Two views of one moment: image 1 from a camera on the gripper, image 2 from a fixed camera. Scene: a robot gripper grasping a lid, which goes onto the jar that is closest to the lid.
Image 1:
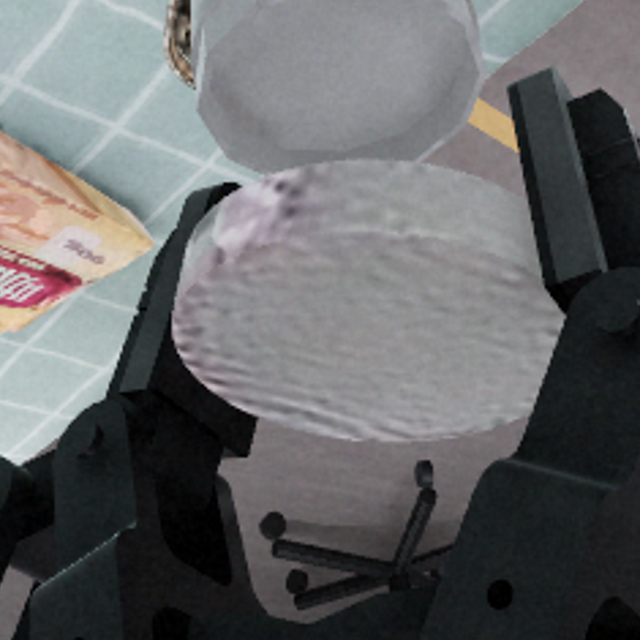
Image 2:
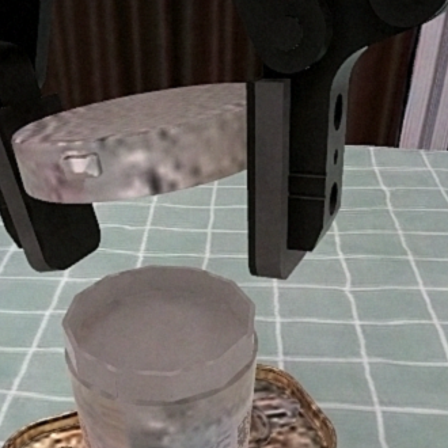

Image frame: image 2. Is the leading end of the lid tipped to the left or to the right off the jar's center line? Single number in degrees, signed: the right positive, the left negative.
7.4
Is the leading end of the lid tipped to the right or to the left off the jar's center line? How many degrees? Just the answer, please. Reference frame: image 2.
7.4° right
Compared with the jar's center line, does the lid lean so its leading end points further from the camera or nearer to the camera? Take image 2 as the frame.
Nearer
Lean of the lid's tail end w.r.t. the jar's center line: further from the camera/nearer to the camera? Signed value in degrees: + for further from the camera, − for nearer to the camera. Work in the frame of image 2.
9.3
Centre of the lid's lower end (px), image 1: (380, 284)
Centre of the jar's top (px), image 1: (344, 92)
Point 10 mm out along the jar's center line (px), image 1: (353, 135)
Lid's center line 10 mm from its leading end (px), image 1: (377, 348)
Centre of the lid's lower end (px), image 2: (151, 162)
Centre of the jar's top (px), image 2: (159, 313)
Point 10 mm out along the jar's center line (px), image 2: (157, 279)
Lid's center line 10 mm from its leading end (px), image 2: (142, 113)
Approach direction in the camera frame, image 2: [0.02, 0.79, 0.61]
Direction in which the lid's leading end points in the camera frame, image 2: [0.16, 0.86, 0.48]
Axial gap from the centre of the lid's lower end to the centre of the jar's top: 39.0 mm
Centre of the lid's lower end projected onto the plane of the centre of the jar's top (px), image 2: (160, 312)
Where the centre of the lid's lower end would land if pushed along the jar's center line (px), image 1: (342, 90)
